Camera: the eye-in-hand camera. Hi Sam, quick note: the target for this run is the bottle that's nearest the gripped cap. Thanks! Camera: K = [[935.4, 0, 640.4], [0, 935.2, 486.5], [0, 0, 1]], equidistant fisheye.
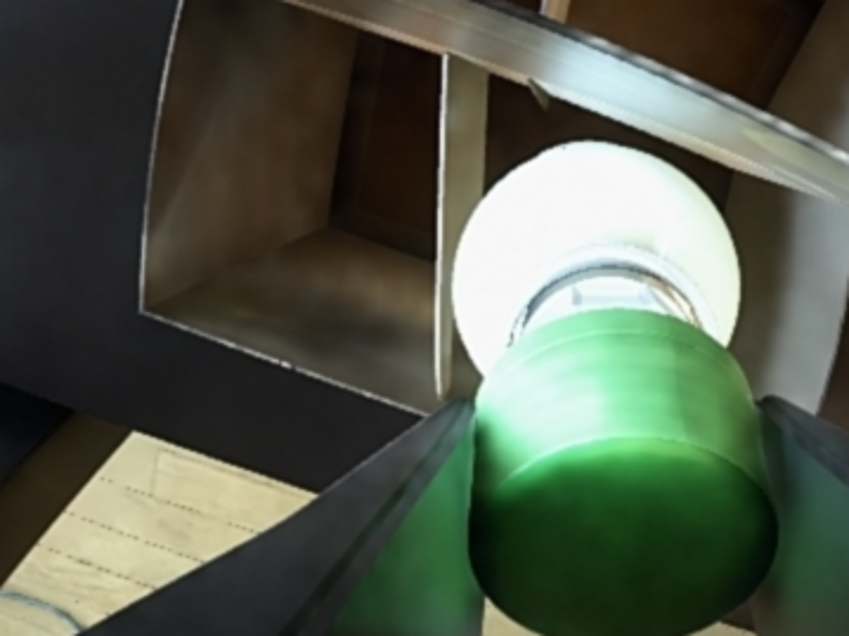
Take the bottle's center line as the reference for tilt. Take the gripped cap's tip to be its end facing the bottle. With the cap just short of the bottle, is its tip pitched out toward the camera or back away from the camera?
Out toward the camera

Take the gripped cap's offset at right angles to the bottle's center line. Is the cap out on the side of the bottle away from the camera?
Yes
